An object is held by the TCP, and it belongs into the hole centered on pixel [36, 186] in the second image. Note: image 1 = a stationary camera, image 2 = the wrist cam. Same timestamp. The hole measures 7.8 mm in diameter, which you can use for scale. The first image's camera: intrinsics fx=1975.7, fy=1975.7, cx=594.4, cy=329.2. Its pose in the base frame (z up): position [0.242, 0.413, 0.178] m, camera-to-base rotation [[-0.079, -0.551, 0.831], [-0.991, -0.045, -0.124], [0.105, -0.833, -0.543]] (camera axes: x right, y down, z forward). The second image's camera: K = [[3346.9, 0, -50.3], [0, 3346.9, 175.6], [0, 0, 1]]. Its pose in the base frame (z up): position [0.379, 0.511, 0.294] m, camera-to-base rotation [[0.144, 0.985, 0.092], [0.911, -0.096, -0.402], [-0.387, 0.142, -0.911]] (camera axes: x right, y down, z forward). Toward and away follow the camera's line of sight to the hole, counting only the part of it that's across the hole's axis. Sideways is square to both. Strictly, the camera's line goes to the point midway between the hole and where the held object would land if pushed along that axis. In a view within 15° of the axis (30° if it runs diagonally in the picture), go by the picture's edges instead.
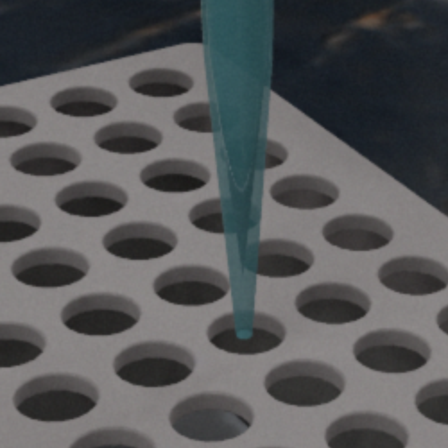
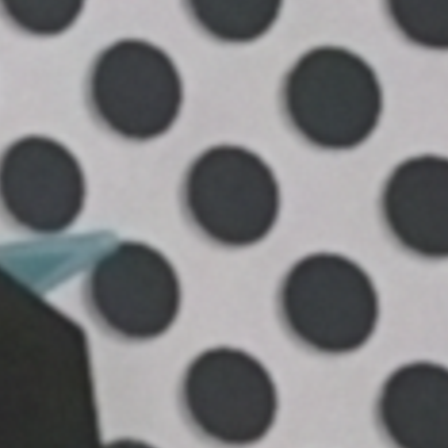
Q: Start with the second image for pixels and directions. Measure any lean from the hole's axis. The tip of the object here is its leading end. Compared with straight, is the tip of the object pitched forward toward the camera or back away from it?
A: The tip is pitched back away from the camera.

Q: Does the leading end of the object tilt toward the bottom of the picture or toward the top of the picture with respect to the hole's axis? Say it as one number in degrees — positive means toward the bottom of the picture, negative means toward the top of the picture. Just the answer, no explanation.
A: 2

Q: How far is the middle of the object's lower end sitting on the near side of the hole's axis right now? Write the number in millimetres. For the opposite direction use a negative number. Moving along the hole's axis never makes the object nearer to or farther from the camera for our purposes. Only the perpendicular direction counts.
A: 4.7

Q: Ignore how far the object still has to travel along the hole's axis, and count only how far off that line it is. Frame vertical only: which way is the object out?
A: Toward the bottom

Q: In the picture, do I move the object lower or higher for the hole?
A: Move it higher in the picture.
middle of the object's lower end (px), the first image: (244, 334)
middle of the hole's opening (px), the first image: (304, 382)
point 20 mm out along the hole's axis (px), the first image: (310, 206)
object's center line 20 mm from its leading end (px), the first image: (241, 161)
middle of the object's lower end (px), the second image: (110, 240)
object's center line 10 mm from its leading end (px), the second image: (63, 257)
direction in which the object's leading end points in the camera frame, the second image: [0.37, -0.10, 0.92]
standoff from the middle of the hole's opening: 2.5 mm
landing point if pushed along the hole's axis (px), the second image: (121, 235)
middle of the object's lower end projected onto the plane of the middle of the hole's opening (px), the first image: (243, 355)
